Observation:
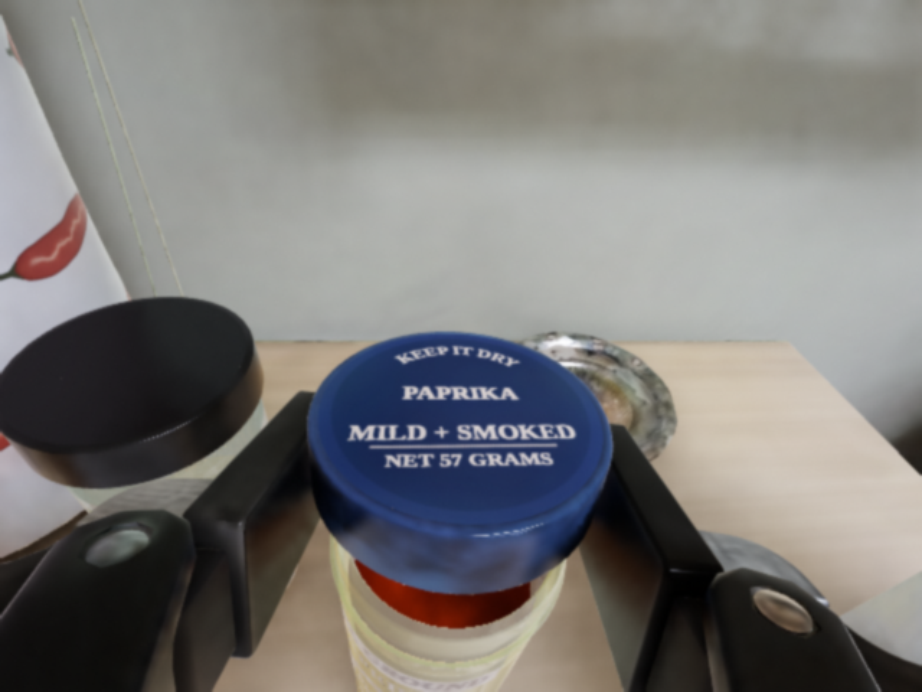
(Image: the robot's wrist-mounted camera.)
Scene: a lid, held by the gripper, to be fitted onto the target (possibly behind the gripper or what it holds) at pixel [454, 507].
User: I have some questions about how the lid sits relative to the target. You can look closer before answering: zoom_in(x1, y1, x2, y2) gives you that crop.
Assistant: zoom_in(160, 202, 650, 692)
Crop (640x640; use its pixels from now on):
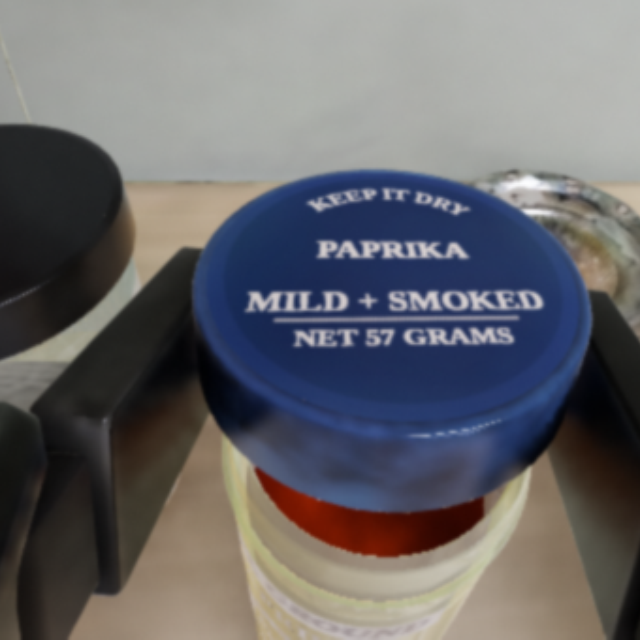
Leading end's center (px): (387, 334)
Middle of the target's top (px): (384, 398)
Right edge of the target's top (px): (538, 427)
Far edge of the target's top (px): (404, 281)
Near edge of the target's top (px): (356, 573)
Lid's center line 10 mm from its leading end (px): (393, 280)
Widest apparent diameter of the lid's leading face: 373 px
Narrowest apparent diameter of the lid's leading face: 283 px
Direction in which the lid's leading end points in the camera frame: [-0.08, 0.85, 0.53]
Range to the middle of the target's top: 9.4 cm
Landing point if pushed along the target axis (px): (380, 378)
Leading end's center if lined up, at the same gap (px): (392, 355)
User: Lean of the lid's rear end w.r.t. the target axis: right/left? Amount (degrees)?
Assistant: 2 degrees left
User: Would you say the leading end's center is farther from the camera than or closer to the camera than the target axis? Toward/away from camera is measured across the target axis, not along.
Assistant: Farther
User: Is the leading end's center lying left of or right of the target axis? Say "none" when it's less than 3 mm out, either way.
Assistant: none
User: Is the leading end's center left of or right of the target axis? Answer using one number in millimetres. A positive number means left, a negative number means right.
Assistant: 1.2
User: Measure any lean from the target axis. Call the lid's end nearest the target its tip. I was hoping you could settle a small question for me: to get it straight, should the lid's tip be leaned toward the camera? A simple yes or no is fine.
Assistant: No
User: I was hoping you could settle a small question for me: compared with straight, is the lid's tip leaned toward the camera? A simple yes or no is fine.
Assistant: Yes
